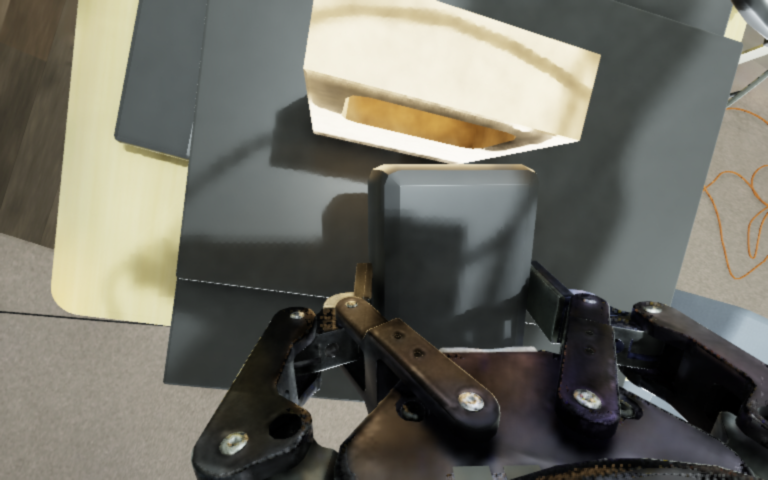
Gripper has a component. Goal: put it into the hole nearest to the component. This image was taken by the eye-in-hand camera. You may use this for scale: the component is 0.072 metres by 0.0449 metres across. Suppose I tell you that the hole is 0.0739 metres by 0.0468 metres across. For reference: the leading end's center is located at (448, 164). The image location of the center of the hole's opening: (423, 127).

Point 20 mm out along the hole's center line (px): (414, 170)
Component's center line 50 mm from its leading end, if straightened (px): (426, 268)
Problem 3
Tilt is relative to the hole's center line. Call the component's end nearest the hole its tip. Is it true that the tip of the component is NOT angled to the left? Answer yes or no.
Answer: no
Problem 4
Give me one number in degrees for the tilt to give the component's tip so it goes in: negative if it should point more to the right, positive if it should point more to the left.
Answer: -10°
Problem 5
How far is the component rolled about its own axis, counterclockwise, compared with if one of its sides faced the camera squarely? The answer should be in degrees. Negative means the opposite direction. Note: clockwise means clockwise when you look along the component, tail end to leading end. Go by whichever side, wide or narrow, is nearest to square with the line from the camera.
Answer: -21
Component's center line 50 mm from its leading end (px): (444, 267)
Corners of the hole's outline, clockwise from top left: (347, 91), (525, 137), (474, 150), (340, 118)
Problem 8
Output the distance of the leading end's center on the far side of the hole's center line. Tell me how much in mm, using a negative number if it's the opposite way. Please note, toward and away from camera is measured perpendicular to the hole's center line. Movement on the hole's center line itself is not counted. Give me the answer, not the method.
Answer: 2.1
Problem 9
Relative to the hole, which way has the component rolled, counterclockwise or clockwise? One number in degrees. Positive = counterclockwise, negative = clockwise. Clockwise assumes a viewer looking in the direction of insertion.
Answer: 0
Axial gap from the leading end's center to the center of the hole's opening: 14.2 mm
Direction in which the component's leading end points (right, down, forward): [0.00, -0.97, -0.22]
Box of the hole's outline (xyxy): [340, 91, 525, 150]
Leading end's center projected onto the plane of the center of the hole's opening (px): (454, 133)
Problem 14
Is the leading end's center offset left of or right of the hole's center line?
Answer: Right
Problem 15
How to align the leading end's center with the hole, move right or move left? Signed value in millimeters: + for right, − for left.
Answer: -14.5
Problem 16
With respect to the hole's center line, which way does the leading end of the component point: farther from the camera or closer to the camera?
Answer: Closer
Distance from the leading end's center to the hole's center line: 14.7 mm
